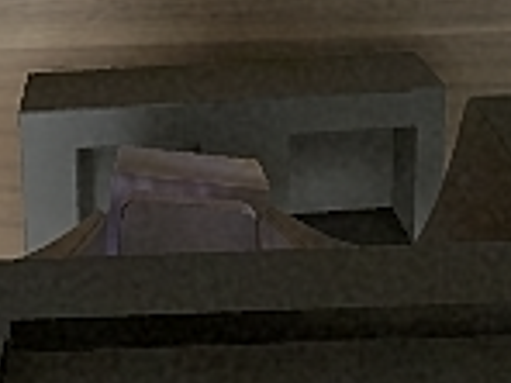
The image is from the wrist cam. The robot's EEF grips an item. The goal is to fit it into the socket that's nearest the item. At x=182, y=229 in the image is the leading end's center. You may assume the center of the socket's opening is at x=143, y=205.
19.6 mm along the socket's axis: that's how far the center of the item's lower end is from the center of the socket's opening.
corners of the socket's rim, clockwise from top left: x=74, y=147, x=208, y=139, x=210, y=260, x=79, y=271
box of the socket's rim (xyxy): [74, 139, 210, 271]
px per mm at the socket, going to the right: 4.0
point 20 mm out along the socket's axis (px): x=148, y=269
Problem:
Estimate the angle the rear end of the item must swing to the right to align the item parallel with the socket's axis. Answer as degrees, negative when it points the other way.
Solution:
3
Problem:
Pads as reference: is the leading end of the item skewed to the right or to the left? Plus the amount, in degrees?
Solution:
0 degrees
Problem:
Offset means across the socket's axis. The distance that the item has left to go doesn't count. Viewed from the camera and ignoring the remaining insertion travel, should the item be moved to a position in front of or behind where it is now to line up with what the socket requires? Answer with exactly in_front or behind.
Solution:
behind
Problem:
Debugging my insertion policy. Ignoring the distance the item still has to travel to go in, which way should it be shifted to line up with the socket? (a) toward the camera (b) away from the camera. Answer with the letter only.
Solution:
b
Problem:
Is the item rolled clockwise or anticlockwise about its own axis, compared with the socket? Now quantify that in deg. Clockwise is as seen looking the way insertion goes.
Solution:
clockwise, 7 degrees
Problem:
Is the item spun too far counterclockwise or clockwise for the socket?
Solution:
Clockwise
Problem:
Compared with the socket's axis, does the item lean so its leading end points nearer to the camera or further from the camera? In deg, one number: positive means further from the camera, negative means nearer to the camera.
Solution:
19
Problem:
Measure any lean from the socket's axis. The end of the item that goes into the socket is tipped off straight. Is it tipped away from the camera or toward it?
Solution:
away
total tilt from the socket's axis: 20 degrees
